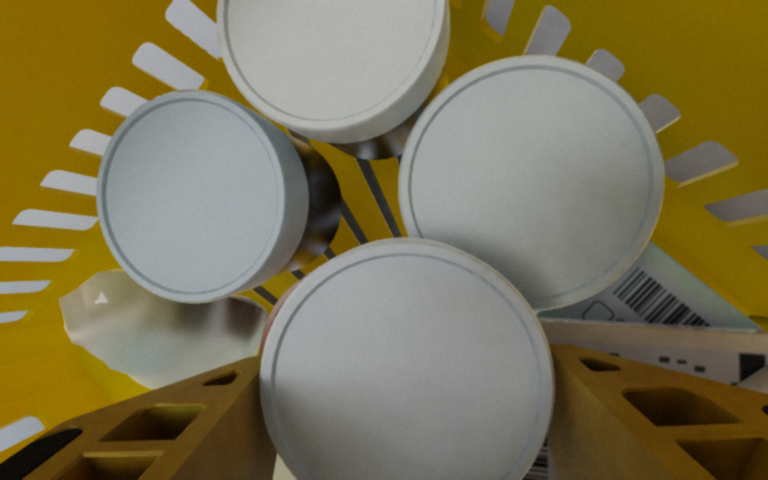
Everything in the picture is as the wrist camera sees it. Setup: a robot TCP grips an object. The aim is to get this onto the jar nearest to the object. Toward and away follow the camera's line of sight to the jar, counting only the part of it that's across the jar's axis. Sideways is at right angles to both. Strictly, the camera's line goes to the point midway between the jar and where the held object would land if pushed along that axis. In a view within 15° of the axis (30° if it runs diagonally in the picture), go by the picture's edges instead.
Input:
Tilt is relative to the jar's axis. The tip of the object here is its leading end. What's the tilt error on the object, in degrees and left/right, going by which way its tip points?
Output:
6° left
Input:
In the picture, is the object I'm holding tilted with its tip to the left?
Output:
Yes
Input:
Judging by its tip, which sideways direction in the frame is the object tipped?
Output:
Left
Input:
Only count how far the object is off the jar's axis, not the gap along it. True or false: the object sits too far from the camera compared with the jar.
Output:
False
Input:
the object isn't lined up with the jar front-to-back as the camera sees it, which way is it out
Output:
forward, toward the camera
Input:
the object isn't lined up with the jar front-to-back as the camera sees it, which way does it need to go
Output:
back, away from the camera
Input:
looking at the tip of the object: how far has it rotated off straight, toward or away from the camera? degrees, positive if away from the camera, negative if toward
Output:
+4°
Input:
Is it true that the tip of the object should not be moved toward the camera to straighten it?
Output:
No
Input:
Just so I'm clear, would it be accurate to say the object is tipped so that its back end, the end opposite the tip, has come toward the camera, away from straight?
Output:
Yes
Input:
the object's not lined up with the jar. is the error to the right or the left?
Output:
to the right
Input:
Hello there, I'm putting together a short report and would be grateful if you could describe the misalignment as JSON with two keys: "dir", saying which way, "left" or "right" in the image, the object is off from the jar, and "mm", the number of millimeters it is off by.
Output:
{"dir": "right", "mm": 10}
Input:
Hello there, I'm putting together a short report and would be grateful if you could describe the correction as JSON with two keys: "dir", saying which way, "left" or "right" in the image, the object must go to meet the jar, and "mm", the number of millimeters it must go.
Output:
{"dir": "left", "mm": 10}
